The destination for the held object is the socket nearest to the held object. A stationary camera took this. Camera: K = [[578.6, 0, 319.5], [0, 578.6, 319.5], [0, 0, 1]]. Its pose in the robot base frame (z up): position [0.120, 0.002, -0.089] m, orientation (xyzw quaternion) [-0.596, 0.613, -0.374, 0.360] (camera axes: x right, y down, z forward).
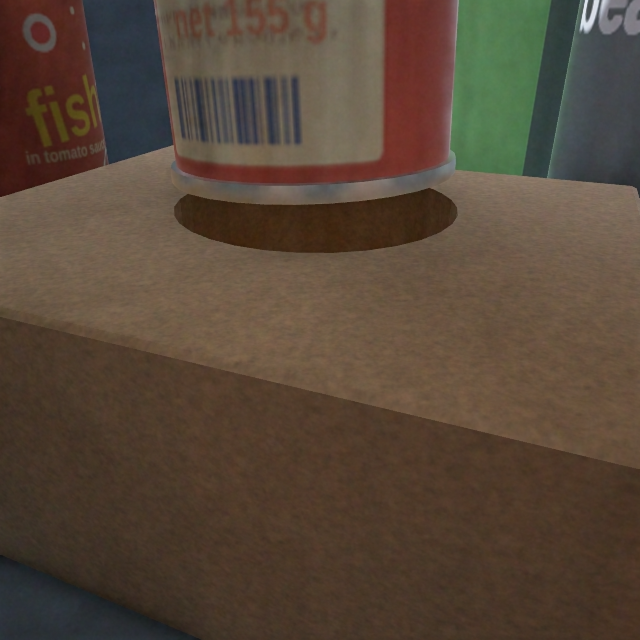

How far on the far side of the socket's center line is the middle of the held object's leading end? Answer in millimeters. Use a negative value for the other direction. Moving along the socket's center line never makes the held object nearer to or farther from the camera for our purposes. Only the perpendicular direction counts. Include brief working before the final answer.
Lower end at (313, 171), socket at (315, 203)
Gap along the axis ≈ 5.8 mm
Pushed straight in, it lands at (313, 202)
Its miss has a component of 0.9 px away from the camera
Scale that way ≈ 1.49 px/mm
Offset = 0.9 / 1.49 = 0.6 mm
Answer: 0.6

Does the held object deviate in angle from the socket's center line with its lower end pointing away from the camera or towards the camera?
towards

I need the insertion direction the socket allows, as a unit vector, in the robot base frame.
[0.00, 0.00, -1.00]

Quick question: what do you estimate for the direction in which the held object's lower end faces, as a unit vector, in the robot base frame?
[-0.04, -0.04, -1.00]

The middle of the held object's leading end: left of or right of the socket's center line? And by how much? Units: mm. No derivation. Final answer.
0.5 mm left

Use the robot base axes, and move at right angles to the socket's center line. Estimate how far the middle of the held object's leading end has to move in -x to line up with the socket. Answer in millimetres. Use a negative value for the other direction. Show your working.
Move right ≈ 0.5 mm, along [-0.02, -1.00, 0.00]
Move away from the camera ≈ -0.6 mm, along [1.00, -0.02, 0.00]
x: 0.5 × -0.02 + -0.6 × 1.0 = -0.6 mm
Answer: 0.6

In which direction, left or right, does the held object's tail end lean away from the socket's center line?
left

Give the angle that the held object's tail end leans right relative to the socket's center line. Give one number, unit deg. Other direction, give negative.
-2

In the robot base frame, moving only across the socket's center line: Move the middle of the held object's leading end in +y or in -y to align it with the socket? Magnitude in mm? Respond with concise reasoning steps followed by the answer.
Move right ≈ 0.5 mm, along [-0.02, -1.00, 0.00]
Move away from the camera ≈ -0.6 mm, along [1.00, -0.02, 0.00]
y: 0.5 × -1.0 + -0.6 × -0.02 = -0.5 mm
Answer: 0.5 mm -y

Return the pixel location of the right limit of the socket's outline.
(454, 203)

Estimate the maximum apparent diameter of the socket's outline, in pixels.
284

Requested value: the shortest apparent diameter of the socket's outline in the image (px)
82

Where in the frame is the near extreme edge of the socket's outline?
(316, 253)

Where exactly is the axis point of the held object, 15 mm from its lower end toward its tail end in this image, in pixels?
(310, 83)
